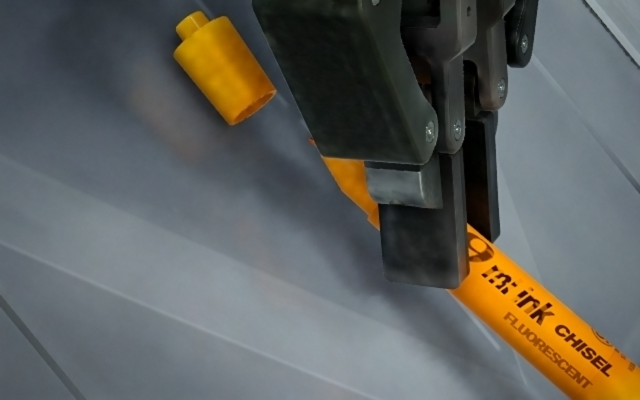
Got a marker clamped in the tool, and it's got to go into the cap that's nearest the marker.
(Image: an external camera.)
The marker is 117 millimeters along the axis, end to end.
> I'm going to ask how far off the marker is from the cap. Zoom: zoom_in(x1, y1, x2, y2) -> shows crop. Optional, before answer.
zoom_in(180, 0, 410, 230)
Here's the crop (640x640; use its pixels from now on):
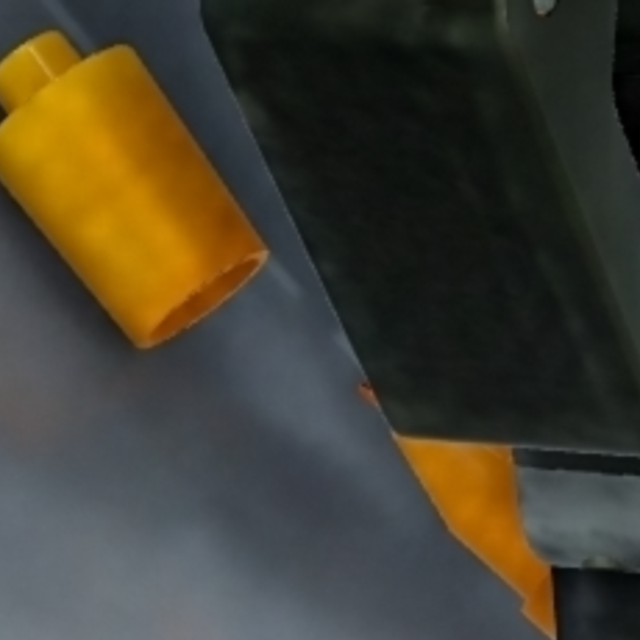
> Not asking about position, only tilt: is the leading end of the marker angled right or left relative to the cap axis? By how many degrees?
12° left
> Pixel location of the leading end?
(370, 375)
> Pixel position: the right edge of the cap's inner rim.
(260, 258)
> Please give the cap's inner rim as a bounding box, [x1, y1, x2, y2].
[147, 257, 259, 342]
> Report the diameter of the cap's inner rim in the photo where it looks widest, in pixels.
140
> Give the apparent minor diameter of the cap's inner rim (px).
22
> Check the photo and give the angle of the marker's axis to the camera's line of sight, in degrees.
83
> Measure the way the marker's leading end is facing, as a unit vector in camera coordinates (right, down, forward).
[-0.75, -0.65, 0.09]
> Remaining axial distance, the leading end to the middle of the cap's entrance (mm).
16.0 mm
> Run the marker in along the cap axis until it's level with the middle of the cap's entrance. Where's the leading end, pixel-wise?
(273, 245)
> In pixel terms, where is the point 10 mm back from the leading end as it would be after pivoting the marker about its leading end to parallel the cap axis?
(431, 457)
